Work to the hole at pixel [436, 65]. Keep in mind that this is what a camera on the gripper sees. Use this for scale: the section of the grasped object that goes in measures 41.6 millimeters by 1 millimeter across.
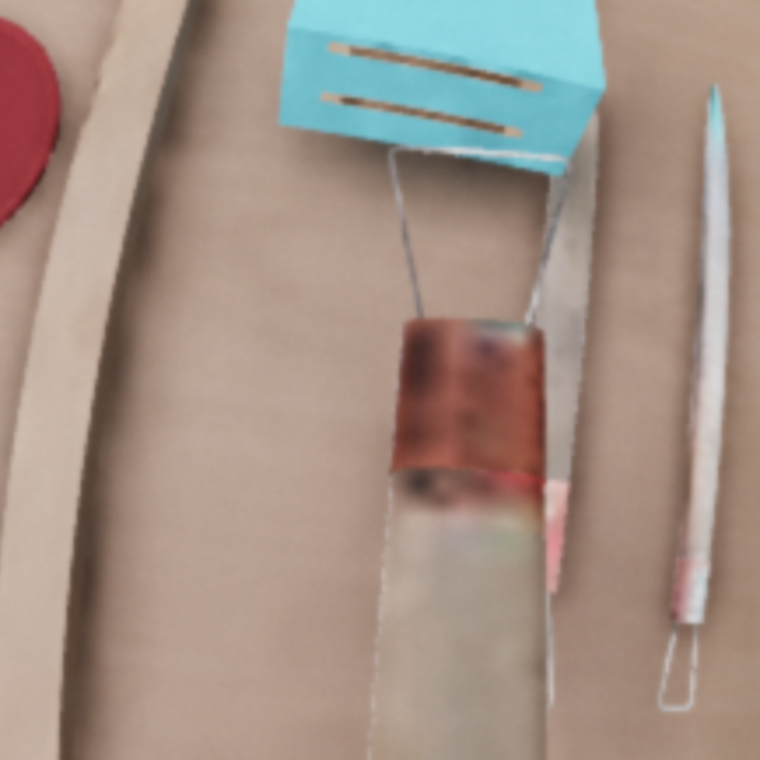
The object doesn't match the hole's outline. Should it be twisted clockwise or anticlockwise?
clockwise
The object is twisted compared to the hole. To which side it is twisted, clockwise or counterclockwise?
Counterclockwise
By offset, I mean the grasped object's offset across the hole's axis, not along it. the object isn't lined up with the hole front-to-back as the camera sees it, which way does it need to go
forward, toward the camera
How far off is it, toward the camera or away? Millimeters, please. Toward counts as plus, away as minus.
-4 mm
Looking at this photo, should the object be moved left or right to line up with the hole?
It should be moved left.
